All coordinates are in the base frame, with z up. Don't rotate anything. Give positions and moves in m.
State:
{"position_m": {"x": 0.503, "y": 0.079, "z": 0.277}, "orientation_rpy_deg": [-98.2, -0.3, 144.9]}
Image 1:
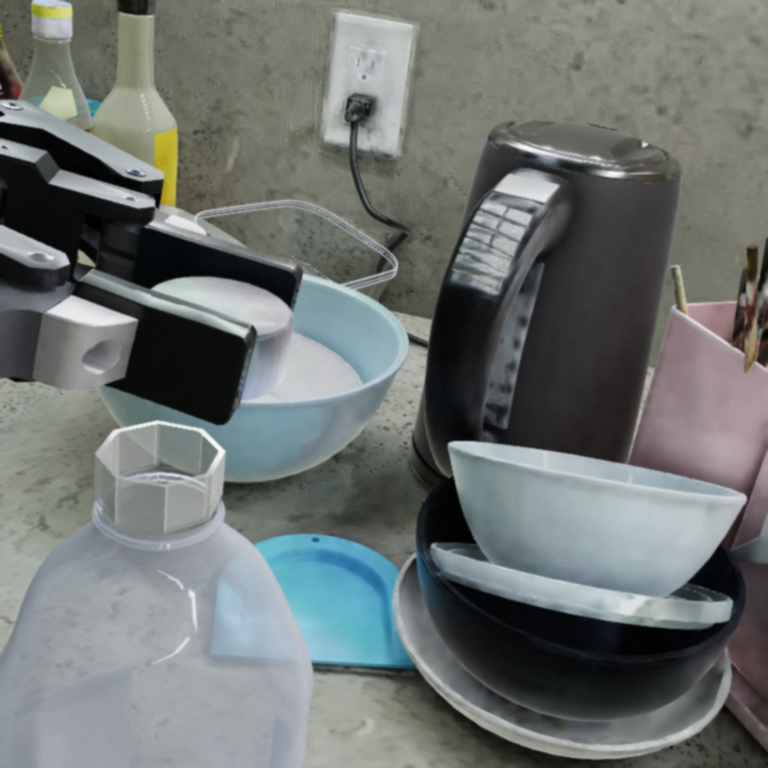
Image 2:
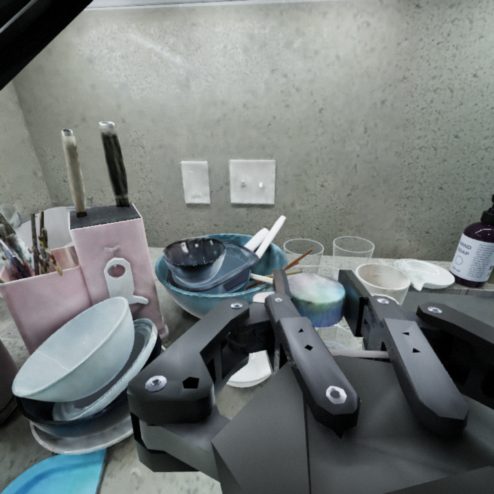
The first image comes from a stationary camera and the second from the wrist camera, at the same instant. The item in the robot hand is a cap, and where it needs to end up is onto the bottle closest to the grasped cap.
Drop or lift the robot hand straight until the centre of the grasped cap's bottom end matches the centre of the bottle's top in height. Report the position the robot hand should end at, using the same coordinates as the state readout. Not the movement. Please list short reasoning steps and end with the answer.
Now at {"x": 0.503, "y": 0.079, "z": 0.277}
Move by {"x": 0.000, "y": 0.000, "z": -0.017}
x: 0.503 + 0.000 = 0.503
y: 0.079 + 0.000 = 0.079
z: 0.277 - 0.017 = 0.260
=> {"x": 0.503, "y": 0.079, "z": 0.260}
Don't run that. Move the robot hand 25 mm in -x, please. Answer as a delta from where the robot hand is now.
{"x": -0.025, "y": 0.000, "z": 0.000}
